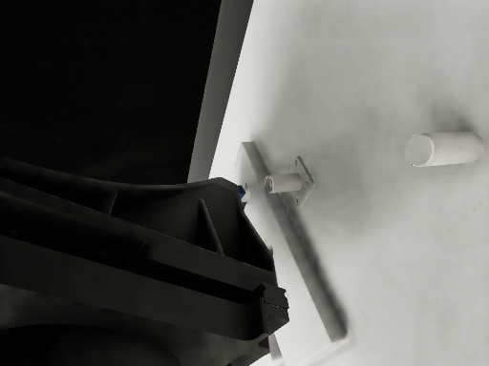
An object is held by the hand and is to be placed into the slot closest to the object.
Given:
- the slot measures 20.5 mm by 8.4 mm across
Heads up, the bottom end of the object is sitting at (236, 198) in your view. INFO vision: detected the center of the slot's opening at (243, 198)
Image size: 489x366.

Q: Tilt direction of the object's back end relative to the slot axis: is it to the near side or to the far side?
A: Near side
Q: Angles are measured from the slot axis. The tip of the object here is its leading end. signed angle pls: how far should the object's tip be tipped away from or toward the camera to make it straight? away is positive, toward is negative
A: -23°
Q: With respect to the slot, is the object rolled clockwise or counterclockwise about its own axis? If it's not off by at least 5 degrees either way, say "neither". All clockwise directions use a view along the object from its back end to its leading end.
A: neither
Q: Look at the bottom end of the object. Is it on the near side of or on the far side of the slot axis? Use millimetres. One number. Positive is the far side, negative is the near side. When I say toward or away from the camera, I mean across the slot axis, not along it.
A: 0.3
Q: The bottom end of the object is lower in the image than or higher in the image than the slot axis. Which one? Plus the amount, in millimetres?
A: Higher, 0.4 mm
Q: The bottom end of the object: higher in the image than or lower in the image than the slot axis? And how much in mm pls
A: Higher, 0.4 mm
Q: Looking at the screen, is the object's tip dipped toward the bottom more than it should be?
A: Yes
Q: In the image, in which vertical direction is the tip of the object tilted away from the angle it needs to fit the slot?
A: Down
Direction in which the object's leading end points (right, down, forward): [0.70, 0.02, 0.71]
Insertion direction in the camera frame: [0.92, -0.08, 0.39]
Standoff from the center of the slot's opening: 5.0 mm
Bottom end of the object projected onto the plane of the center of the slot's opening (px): (243, 197)
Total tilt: 23 degrees
